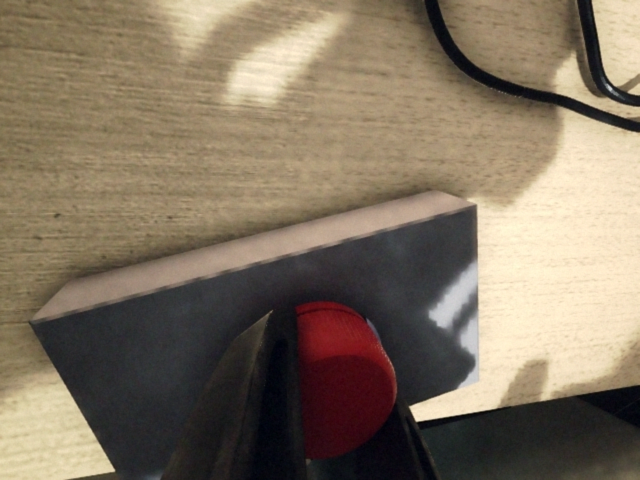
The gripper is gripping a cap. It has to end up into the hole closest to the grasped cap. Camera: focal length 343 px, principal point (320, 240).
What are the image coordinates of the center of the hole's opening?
(317, 365)

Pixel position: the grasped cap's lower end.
(314, 356)

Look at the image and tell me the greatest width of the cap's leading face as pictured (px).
126 px

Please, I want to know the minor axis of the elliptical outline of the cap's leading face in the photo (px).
100 px

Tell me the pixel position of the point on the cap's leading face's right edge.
(371, 333)

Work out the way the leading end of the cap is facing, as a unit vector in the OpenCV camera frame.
[-0.24, -0.31, 0.92]

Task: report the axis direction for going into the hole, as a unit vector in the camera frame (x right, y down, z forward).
[-0.24, -0.32, 0.92]

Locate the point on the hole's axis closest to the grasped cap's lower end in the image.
(320, 375)

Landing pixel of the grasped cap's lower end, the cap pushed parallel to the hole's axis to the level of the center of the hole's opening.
(311, 348)

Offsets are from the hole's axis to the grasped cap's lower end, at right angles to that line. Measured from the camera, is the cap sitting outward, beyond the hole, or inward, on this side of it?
Inward

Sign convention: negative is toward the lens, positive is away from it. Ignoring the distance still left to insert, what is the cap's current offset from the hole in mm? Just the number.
-6.1

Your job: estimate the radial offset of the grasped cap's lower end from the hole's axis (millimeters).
6.1 mm
